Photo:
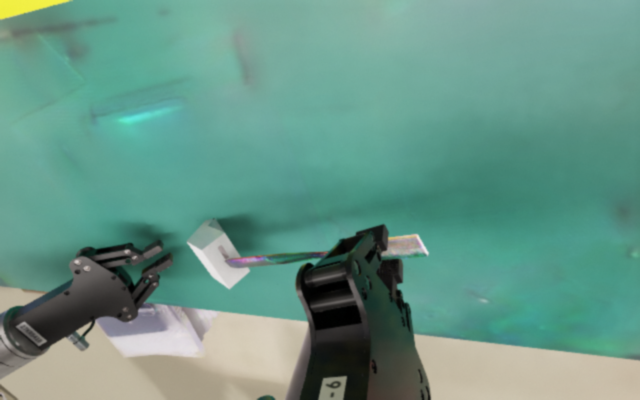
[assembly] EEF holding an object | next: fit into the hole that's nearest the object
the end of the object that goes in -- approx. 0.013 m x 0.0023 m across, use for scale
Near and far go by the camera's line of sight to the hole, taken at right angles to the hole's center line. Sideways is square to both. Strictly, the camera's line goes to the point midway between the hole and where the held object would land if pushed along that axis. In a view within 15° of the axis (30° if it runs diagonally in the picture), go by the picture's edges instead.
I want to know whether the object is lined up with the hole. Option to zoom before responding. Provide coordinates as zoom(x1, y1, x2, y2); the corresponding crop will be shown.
zoom(190, 220, 290, 320)
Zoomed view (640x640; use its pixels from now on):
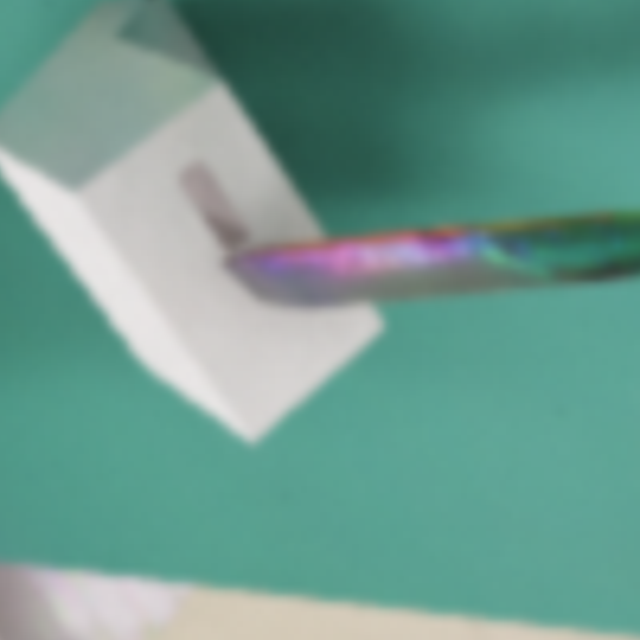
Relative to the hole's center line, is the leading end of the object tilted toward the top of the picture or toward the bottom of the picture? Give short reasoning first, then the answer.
Leading end at (245, 281)
50 mm back along its center line: (480, 257)
If it were straight, that would be at (409, 374)
The difference has a component of 136.6 px toward the top of the picture
At about 8.19 px/mm, that's 136.6 / 8.19 = 16.7 mm
Its tail end leans asin(16.7 / 50) = 20° that way, so its leading end points toward the bottom of the picture
Answer: Down
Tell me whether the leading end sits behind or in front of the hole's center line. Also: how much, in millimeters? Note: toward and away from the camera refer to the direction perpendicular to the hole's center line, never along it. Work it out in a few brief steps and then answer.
Leading end at (245, 281), hole at (214, 207)
Gap along the axis ≈ 5.1 mm
Pushed straight in, it lands at (231, 272)
Its miss has a component of 48.6 px away from the viewer
Scale that way ≈ 6.24 px/mm
Offset = 48.6 / 6.24 = 7.8 mm
Answer: 7.8 mm behind
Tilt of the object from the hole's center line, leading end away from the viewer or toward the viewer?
Toward
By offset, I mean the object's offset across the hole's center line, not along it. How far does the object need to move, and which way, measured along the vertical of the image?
6.9 mm toward the top
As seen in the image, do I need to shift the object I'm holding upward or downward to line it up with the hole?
upward
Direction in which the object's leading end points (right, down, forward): [-0.78, 0.18, 0.60]
